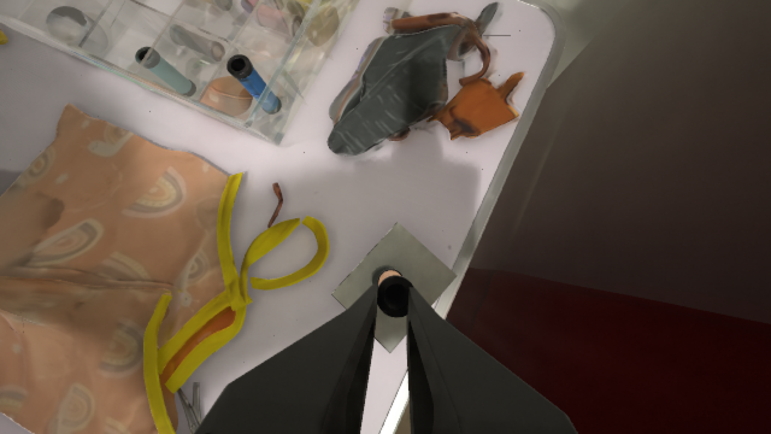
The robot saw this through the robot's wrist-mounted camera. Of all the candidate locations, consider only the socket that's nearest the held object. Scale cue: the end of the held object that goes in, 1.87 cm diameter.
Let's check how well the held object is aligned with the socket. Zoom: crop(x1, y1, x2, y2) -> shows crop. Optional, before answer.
crop(320, 220, 450, 350)
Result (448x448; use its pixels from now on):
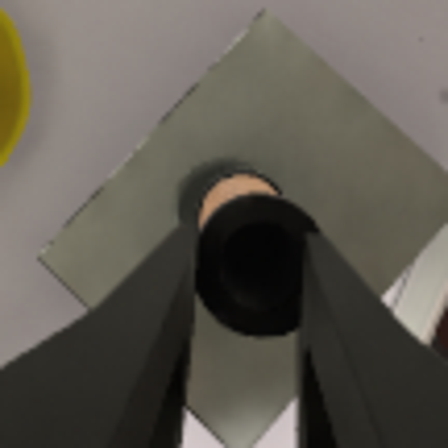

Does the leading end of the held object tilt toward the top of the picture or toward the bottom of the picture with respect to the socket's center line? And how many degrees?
Down, 1 degree

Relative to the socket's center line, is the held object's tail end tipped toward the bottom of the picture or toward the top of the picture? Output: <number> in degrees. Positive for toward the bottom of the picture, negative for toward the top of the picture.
-1

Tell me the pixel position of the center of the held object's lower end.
[241, 216]

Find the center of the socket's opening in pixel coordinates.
[224, 215]

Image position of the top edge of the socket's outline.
[224, 158]

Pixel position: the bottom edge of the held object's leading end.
[242, 264]

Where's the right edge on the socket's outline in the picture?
[281, 215]

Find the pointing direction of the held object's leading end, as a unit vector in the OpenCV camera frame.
[0.00, 0.18, 0.98]

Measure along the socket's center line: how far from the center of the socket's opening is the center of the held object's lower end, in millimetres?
Hard to tell from nearly end-on: about 0 to 16 mm. A look from the side would help.

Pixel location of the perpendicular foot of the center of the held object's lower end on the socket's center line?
[223, 218]

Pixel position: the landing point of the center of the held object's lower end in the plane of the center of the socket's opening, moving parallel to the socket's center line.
[242, 213]
